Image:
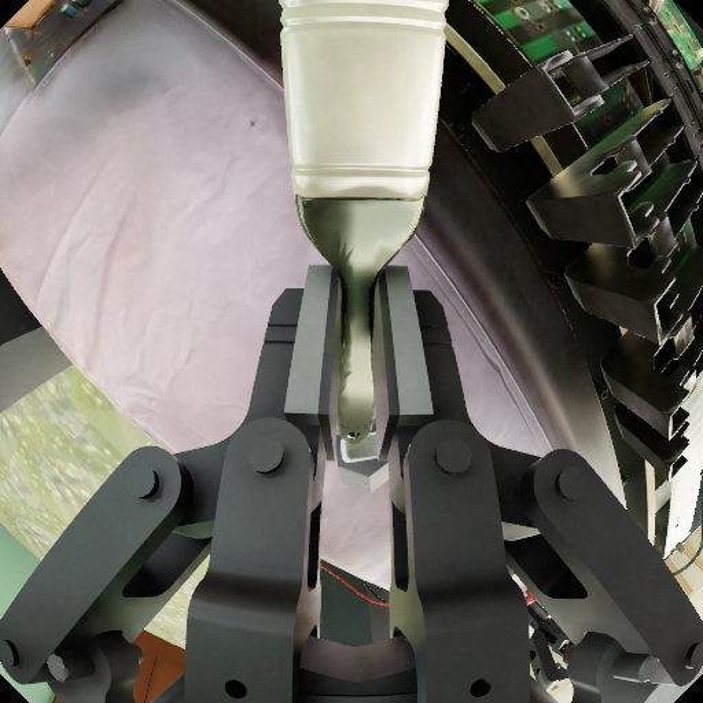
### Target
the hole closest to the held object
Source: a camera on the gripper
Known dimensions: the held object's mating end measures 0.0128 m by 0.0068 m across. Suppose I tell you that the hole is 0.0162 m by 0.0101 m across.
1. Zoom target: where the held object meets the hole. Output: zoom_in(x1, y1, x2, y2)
zoom_in(270, 360, 410, 500)
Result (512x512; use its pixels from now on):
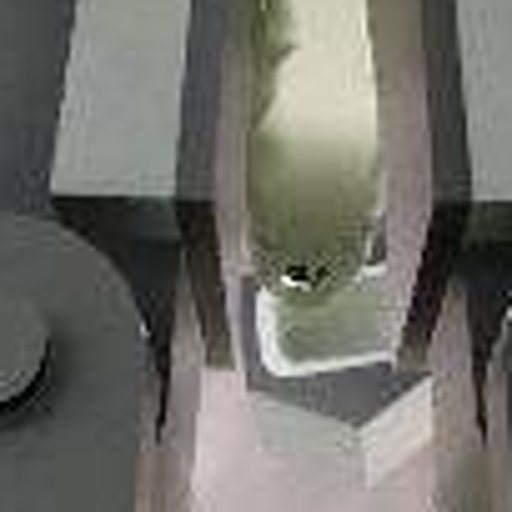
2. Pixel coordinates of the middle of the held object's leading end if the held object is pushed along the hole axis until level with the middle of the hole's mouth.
(306, 293)
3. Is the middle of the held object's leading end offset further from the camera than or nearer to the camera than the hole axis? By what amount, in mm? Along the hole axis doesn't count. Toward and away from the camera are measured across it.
Further, 4 mm
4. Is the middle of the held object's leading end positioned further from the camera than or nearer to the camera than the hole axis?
Further
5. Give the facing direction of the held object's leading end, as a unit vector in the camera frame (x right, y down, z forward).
[0.00, 0.62, 0.79]
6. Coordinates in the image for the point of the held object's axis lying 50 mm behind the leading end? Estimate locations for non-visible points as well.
(310, 43)
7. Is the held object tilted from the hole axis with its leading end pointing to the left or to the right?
Left
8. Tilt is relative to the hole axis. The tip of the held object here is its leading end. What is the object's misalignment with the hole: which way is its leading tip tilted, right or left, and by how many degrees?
Left, 4 degrees
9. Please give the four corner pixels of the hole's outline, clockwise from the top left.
(269, 290), (404, 269), (419, 345), (279, 367)
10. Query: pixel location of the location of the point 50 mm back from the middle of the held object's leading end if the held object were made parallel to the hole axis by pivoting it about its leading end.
(261, 13)
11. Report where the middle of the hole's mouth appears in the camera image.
(343, 318)
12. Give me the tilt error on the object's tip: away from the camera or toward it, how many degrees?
Away from the camera, 4°
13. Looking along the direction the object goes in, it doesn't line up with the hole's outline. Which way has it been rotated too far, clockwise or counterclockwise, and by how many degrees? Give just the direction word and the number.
clockwise 7
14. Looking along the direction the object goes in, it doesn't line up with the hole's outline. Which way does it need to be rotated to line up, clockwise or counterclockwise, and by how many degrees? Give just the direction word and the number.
counterclockwise 7
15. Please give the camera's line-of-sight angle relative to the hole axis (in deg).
25 degrees
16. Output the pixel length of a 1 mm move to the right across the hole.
8.6
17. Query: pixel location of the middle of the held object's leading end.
(305, 286)
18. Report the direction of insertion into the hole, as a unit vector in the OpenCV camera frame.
[0.08, 0.66, 0.74]
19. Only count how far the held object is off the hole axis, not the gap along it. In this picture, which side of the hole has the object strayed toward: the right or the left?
It has strayed toward the left.
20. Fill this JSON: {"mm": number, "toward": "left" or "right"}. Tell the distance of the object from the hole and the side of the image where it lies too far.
{"mm": 4, "toward": "left"}
